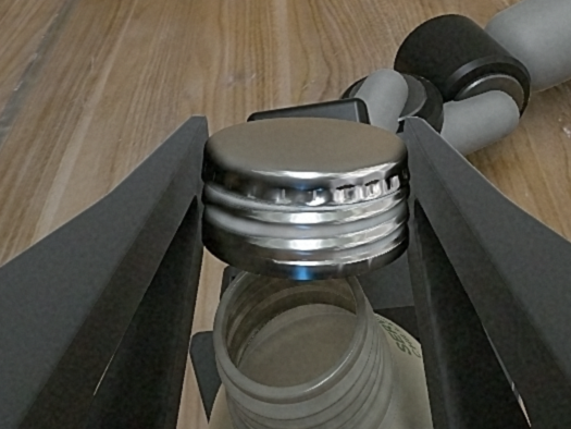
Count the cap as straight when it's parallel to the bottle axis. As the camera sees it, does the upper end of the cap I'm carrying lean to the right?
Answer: Yes

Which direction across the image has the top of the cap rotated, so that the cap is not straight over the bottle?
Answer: Right

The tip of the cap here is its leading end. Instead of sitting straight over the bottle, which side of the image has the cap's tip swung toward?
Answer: Left

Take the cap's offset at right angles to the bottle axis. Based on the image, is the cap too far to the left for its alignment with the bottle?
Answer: No

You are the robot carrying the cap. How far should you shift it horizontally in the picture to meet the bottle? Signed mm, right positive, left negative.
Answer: -8 mm

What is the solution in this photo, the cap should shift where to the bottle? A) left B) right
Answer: A

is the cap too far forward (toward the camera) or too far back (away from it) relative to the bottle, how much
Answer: too far forward, 3 mm

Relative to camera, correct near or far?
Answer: Far

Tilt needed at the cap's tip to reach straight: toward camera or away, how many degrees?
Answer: Away, 24°

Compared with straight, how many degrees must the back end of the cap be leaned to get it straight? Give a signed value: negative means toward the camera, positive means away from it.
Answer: -24°

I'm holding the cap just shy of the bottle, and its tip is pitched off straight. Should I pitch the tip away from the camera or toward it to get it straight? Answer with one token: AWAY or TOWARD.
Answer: AWAY
